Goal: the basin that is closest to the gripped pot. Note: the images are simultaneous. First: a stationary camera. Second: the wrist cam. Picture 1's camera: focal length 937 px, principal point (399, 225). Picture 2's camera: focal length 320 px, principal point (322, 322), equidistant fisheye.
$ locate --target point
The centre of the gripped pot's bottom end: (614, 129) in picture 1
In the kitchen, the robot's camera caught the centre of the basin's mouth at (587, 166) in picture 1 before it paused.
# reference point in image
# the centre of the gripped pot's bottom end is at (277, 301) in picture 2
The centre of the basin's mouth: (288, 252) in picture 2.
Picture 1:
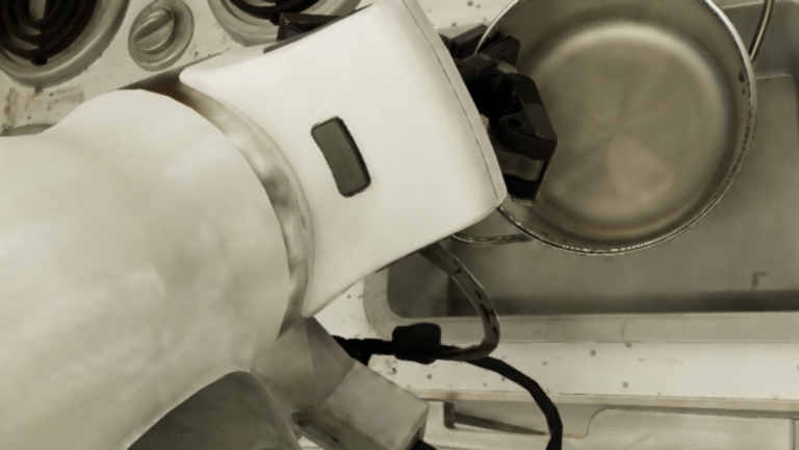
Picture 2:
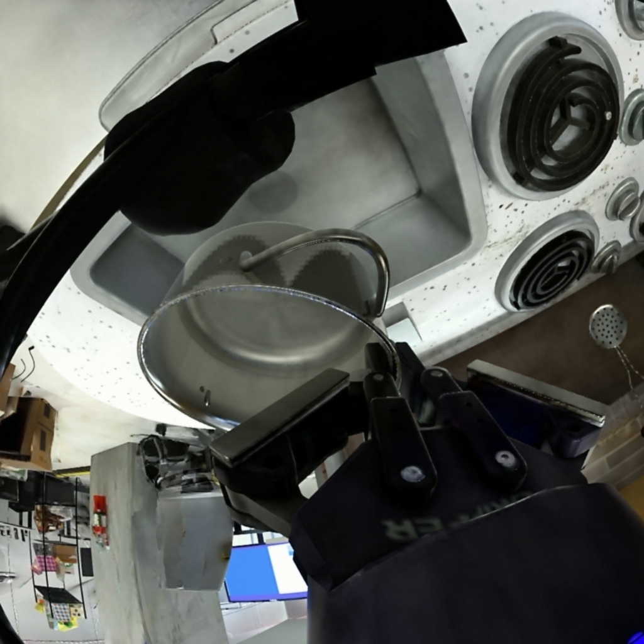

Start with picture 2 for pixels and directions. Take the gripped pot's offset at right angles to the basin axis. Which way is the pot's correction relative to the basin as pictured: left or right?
Right
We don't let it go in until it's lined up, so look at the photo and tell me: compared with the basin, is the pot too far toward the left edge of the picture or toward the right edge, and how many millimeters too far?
Toward the left edge, 12 mm
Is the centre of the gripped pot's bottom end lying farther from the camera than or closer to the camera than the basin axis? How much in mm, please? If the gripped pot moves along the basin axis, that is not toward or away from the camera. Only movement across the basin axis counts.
farther, 18 mm
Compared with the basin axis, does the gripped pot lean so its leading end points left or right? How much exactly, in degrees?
right, 11 degrees
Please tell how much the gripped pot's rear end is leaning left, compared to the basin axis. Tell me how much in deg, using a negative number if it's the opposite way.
11
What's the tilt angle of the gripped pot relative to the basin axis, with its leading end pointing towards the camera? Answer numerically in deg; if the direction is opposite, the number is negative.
-8
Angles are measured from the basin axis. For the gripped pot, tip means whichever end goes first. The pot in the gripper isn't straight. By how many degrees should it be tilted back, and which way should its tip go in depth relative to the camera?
8°, tip toward the camera
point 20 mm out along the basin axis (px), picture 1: (577, 153)
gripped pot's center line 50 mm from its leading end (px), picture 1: (603, 113)
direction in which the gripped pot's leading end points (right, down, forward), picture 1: [0.32, 0.05, 0.95]
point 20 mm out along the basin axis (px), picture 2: (293, 274)
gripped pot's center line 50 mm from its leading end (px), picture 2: (268, 368)
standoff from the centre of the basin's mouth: 22 mm
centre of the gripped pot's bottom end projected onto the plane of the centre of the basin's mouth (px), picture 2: (273, 276)
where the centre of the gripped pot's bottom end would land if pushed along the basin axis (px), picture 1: (623, 143)
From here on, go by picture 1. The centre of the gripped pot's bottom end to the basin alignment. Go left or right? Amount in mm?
left, 20 mm
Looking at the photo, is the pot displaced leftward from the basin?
No
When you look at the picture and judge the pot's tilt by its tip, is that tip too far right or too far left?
The tip is too far left.
